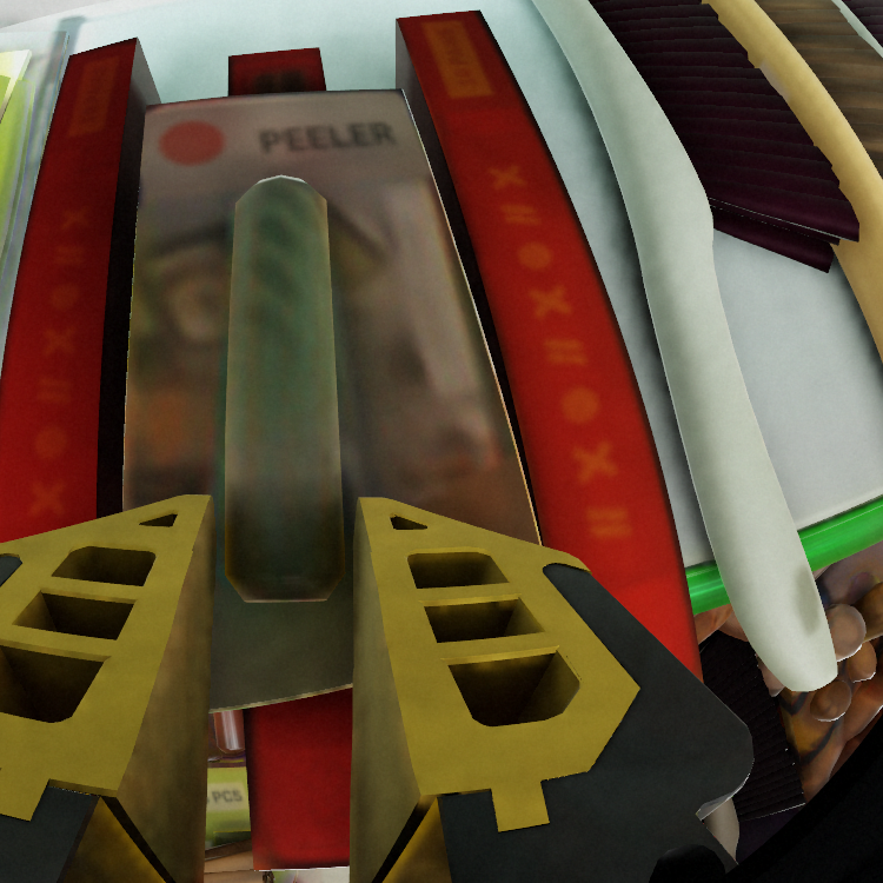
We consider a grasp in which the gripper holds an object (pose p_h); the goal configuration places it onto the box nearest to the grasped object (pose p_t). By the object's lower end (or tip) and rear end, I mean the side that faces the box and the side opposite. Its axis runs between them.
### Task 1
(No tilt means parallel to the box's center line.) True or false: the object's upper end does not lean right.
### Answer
false
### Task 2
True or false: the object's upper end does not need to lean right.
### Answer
true
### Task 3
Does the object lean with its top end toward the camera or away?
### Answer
toward
